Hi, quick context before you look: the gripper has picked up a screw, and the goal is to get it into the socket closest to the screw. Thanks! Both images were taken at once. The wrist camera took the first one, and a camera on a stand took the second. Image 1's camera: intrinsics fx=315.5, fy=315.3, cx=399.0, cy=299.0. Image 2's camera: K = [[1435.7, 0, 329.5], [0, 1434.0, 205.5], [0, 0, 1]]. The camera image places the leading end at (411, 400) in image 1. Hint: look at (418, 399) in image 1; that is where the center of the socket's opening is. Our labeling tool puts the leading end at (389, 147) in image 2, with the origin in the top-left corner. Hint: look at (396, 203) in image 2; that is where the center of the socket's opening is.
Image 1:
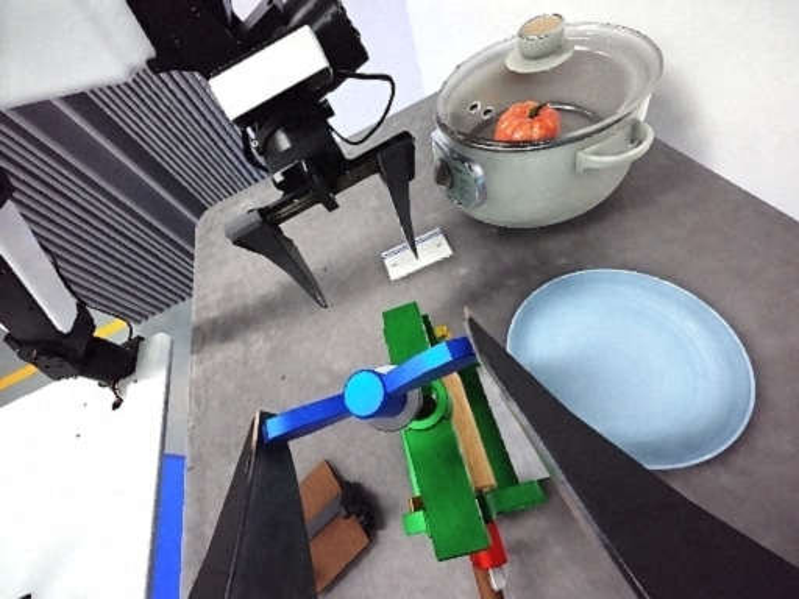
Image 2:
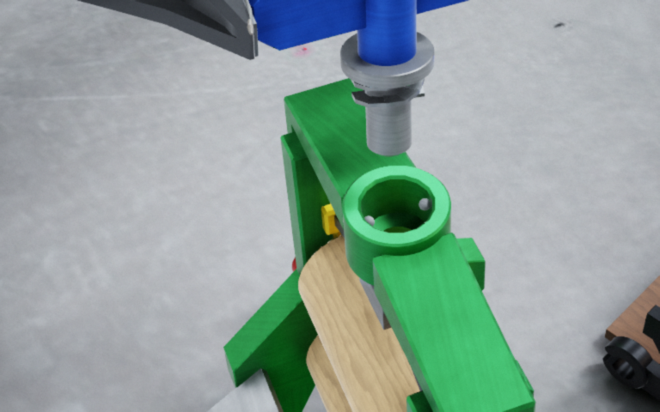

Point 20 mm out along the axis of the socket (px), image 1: (408, 388)
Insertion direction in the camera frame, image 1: [0.28, 0.49, 0.82]
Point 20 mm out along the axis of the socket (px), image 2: (394, 153)
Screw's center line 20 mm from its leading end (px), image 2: (387, 84)
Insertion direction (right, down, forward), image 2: [0.06, 0.66, 0.75]
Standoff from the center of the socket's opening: 18 mm
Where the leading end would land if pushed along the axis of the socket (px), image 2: (391, 191)
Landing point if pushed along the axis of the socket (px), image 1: (420, 408)

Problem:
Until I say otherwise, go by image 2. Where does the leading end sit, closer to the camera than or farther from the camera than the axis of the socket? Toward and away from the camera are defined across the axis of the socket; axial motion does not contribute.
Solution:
Farther

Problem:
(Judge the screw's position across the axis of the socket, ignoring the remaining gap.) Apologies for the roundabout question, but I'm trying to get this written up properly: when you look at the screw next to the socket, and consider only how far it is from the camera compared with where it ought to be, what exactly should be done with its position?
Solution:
Move it closer to the camera

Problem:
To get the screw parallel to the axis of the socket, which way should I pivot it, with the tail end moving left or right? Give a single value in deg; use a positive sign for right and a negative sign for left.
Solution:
-1

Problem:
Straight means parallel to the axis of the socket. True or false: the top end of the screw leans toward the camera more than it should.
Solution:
False
